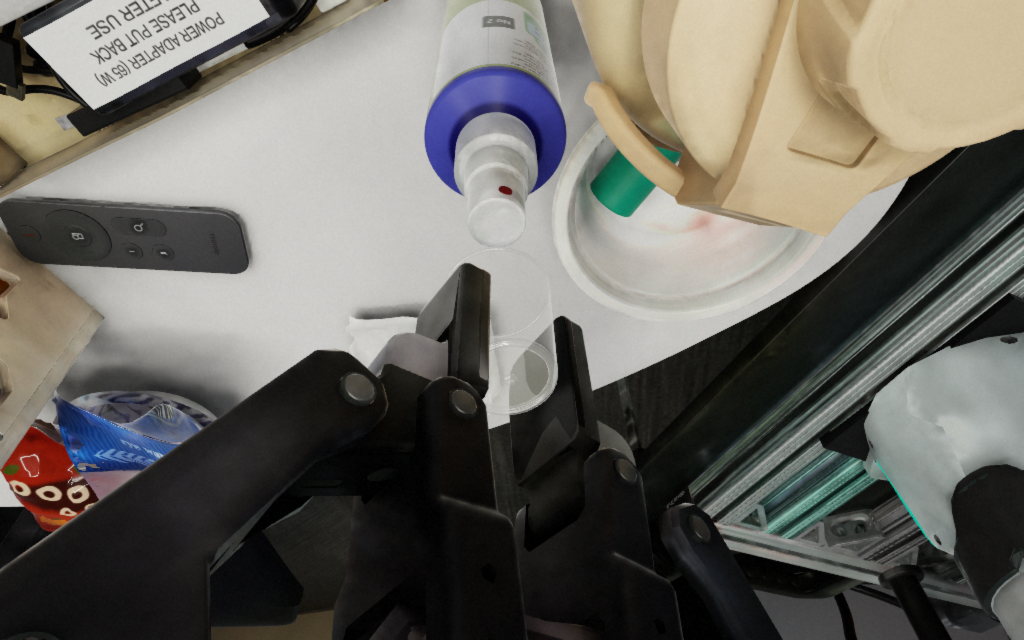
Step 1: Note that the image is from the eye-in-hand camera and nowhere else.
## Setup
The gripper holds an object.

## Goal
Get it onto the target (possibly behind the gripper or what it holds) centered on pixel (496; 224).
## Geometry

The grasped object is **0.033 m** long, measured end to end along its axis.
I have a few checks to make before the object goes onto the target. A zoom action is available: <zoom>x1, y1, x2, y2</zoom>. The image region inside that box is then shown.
<zoom>280, 100, 620, 440</zoom>
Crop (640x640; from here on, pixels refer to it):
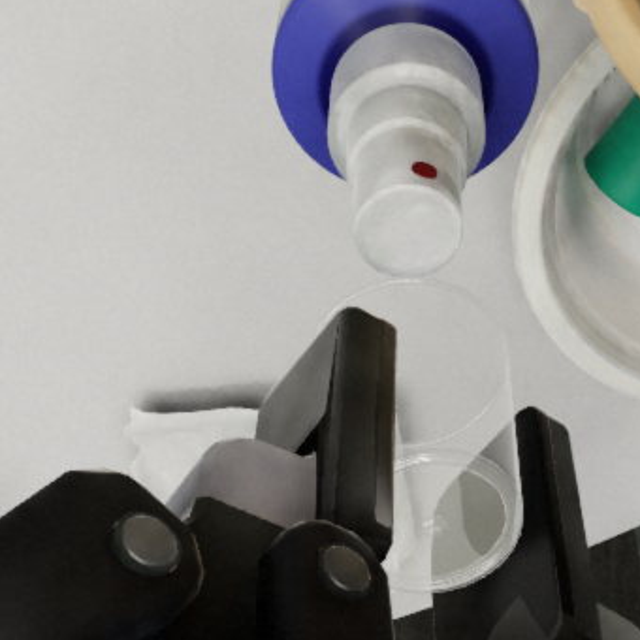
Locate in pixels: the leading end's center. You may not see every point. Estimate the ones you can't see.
(407, 365)
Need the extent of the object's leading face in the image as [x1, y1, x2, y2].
[304, 275, 508, 446]
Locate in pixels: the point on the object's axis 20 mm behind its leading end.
(420, 456)
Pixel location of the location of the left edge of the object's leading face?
(304, 371)
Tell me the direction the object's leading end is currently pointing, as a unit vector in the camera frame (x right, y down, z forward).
[-0.10, -0.58, 0.81]
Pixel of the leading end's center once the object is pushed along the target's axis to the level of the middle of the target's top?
(404, 223)
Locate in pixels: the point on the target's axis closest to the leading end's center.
(410, 376)
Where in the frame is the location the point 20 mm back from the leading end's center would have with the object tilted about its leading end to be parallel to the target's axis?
(408, 469)
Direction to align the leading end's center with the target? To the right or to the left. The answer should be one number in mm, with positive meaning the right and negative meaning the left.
0.5
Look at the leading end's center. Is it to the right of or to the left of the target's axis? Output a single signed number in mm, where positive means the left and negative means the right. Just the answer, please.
0.5
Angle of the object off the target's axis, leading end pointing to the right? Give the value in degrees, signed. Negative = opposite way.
-4
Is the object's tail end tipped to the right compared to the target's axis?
Yes
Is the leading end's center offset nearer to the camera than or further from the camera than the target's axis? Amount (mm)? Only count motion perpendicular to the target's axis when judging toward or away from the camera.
Nearer, 2.0 mm
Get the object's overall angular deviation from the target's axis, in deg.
7°
